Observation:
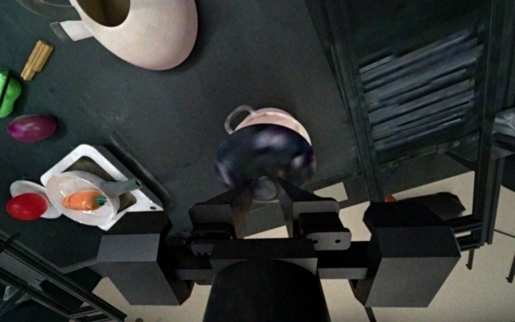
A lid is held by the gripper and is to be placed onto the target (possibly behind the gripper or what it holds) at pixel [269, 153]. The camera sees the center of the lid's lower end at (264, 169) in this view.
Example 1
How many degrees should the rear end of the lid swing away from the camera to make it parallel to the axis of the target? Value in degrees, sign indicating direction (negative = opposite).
-10

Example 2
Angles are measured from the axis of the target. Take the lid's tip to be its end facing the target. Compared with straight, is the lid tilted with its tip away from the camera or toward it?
It's tilted with its tip toward the camera.

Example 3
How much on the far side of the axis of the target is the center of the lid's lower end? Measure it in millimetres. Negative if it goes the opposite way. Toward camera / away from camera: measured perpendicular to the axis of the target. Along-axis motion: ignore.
+0.8

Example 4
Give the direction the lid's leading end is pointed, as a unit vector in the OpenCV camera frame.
[0.02, -0.61, 0.80]

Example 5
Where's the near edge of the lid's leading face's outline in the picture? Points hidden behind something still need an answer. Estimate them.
(264, 122)

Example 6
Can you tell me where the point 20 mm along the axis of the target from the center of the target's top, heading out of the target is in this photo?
(269, 160)

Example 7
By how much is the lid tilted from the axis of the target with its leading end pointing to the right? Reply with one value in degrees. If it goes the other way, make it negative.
-2

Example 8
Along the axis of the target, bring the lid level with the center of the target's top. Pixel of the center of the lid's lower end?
(265, 154)
